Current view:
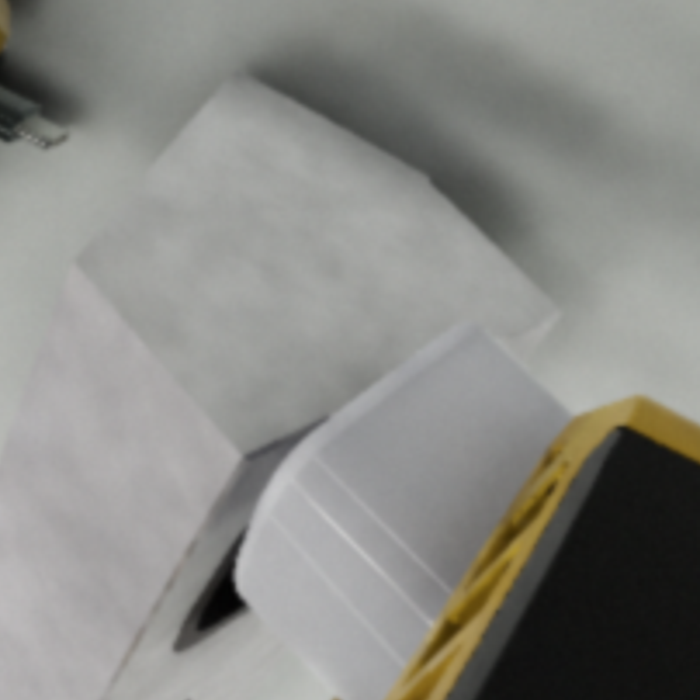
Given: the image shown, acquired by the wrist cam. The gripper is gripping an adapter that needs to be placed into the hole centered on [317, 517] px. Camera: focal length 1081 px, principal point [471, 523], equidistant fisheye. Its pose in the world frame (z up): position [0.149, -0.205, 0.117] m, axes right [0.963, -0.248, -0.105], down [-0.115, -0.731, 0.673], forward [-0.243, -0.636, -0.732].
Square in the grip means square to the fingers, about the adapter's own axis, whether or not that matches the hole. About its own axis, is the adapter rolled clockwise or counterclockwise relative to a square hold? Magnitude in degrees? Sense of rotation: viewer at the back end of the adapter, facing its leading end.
15 degrees counterclockwise

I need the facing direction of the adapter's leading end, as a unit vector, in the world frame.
[-0.62, 0.64, -0.46]

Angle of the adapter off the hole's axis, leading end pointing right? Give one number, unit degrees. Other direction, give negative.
-2

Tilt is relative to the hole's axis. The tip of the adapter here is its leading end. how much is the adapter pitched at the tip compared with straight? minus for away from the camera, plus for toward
+2°

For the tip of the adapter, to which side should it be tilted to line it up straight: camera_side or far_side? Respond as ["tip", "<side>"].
["tip", "far_side"]

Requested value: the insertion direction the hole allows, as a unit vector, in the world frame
[-0.60, 0.63, -0.50]

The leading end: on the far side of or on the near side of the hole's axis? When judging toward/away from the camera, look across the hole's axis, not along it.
Near side

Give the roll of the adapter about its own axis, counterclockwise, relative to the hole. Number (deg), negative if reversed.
20

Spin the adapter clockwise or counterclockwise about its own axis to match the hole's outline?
Clockwise

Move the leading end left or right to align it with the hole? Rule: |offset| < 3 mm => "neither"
Left

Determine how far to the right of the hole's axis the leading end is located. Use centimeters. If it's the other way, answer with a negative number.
0.8
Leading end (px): [343, 455]
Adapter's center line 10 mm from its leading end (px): [407, 519]
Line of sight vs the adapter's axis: 78 degrees
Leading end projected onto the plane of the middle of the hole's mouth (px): [320, 430]
